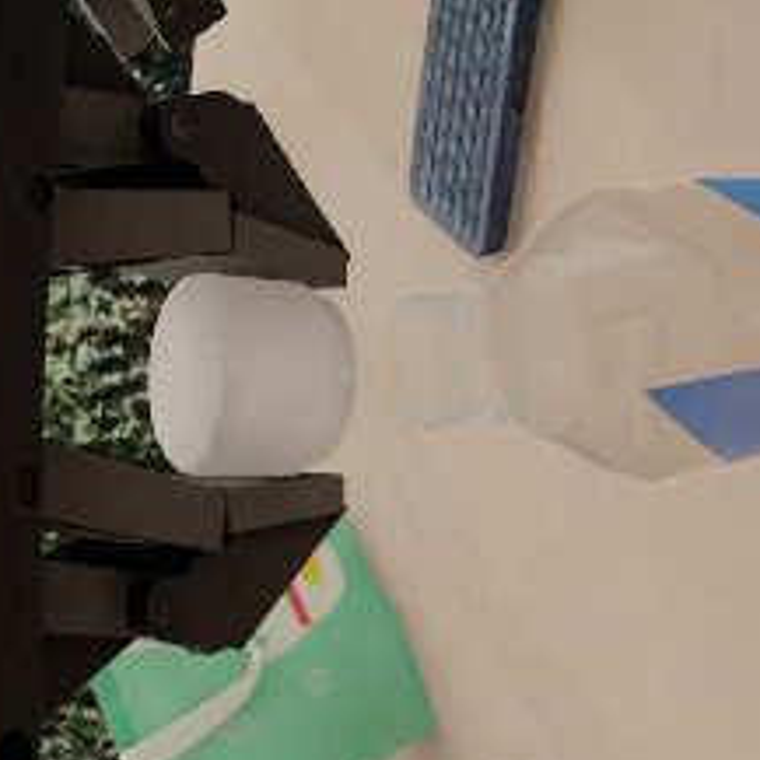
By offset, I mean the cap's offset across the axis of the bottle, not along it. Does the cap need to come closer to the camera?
No.
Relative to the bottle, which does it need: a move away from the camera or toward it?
away
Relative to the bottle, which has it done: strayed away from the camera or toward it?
toward
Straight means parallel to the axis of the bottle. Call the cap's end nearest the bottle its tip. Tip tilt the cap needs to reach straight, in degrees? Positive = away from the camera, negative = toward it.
-13.7°
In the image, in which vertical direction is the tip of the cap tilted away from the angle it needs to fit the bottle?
Down
